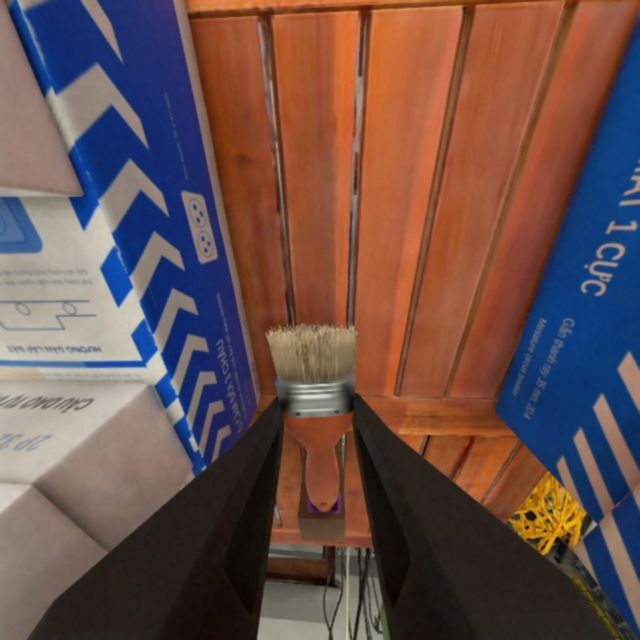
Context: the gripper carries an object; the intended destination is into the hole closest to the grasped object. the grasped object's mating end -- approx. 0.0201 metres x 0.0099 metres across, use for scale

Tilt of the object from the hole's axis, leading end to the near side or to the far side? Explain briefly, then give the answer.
Leading end at (324, 505)
50 mm back along its center line: (322, 473)
If it were straight, that would be at (322, 467)
The difference has a component of 5.5 px to the near side
At about 1.66 px/mm, that's 5.5 / 1.66 = 3.3 mm
Its tail end leans asin(3.3 / 50) = 4° that way, so its leading end points to the far side
=> far side
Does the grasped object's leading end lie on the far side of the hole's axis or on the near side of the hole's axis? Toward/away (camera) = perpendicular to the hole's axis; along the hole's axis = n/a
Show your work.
Leading end at (324, 505), hole at (324, 501)
Gap along the axis ≈ 1.6 mm
Pushed straight in, it lands at (324, 506)
Its miss has a component of 4.9 px to the near side
Scale that way ≈ 1.59 px/mm
Offset = 4.9 / 1.59 = 3.1 mm
=> near side
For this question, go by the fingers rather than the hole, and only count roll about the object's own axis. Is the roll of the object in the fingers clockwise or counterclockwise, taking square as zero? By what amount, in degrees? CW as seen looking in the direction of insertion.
0°
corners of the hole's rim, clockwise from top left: (311, 493), (337, 493), (338, 511), (310, 510)
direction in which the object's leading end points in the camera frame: [0.04, 0.87, 0.49]
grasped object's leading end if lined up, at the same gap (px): (324, 500)
